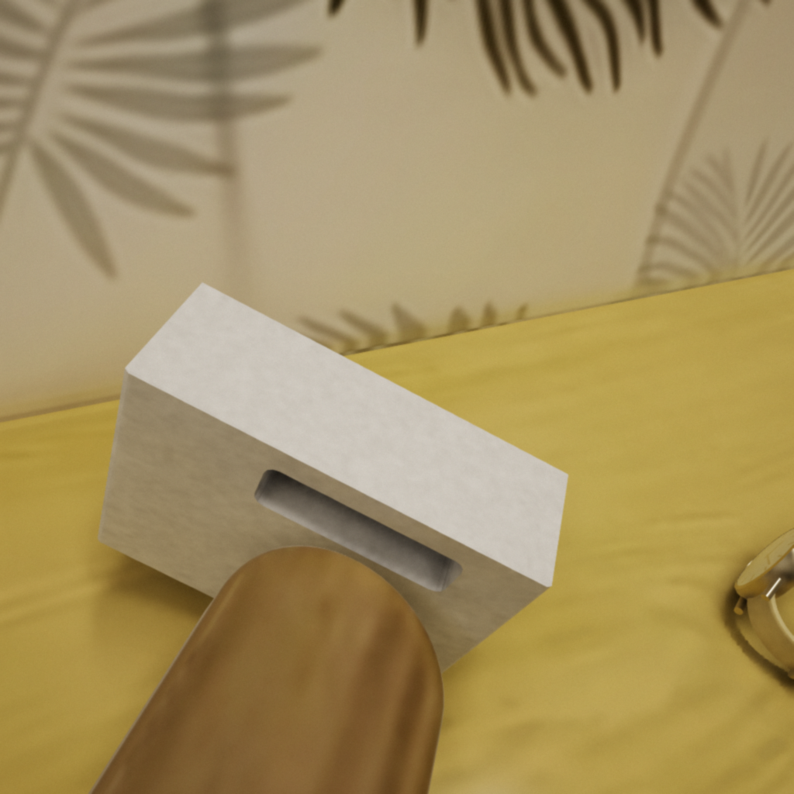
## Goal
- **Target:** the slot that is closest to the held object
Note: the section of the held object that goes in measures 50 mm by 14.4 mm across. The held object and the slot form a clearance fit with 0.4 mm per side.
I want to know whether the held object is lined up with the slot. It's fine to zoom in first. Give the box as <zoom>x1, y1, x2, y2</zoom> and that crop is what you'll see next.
<zoom>160, 304, 650, 794</zoom>
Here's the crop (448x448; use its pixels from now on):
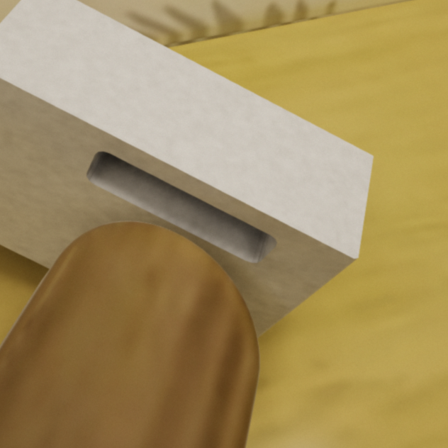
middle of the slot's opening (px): x=180, y=209
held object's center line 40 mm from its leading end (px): x=123, y=396
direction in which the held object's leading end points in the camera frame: [0.22, -0.45, 0.86]
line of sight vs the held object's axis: 45 deg
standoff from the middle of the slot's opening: 10.4 mm
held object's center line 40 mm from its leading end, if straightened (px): x=116, y=419
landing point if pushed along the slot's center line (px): x=193, y=220
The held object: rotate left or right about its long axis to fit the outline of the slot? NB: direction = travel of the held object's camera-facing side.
left
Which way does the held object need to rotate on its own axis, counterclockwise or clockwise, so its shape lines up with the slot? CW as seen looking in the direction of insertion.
counterclockwise
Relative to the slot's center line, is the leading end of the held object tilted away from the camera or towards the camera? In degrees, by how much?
away, 14 deg
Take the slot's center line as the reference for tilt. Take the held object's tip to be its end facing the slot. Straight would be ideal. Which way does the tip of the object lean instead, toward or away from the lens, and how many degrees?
Away from the lens, 14°
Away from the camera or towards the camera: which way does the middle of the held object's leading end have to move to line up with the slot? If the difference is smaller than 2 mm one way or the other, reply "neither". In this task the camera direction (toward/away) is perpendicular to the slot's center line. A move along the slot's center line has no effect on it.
towards
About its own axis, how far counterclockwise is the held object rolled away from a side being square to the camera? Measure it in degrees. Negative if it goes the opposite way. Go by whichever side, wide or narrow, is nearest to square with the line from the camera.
-15
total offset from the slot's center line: 4.8 mm
